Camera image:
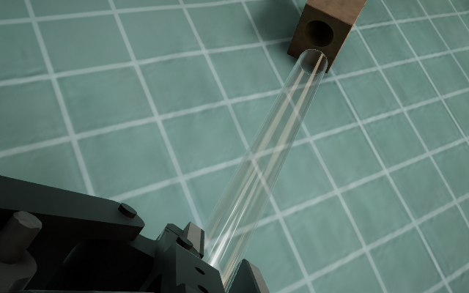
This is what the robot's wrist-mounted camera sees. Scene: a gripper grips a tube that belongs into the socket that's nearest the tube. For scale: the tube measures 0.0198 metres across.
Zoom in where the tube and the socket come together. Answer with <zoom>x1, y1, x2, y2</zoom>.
<zoom>200, 0, 380, 180</zoom>
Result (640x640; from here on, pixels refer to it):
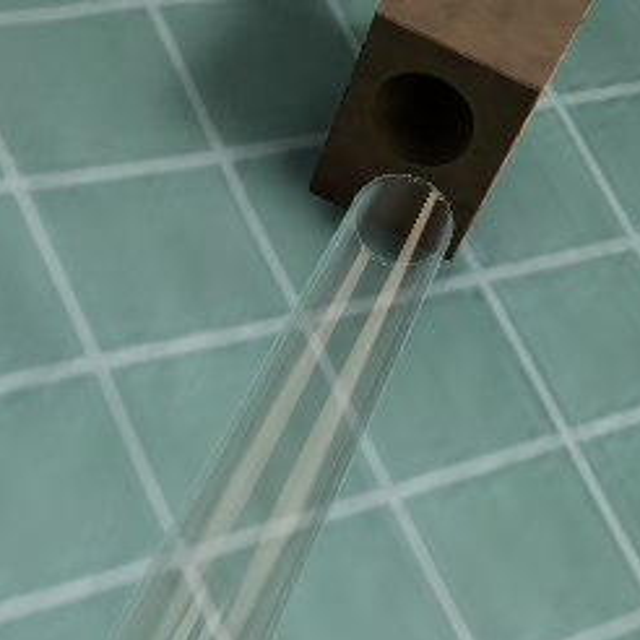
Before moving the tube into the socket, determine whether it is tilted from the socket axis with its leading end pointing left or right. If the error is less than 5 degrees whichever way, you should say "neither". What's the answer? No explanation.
neither
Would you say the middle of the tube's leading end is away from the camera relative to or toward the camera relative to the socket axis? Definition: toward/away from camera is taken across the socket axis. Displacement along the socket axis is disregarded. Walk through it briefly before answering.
Leading end at (401, 221), socket at (421, 120)
Gap along the axis ≈ 14.4 mm
Pushed straight in, it lands at (427, 176)
Its miss has a component of 45.1 px away from the camera
Scale that way ≈ 4.16 px/mm
Offset = 45.1 / 4.16 = 10.8 mm
Answer: away
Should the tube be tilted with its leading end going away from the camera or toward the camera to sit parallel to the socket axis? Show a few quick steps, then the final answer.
Leading end at (401, 221)
50 mm back along its center line: (331, 360)
If it were straight, that would be at (297, 397)
The difference has a component of 43.7 px toward the camera
At about 3.82 px/mm, that's 43.7 / 3.82 = 11.4 mm
Its tail end leans asin(11.4 / 50) = 13° that way, so its leading end points away from the camera
Answer: toward
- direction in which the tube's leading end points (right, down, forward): [0.37, -0.61, 0.70]
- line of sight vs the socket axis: 39 degrees
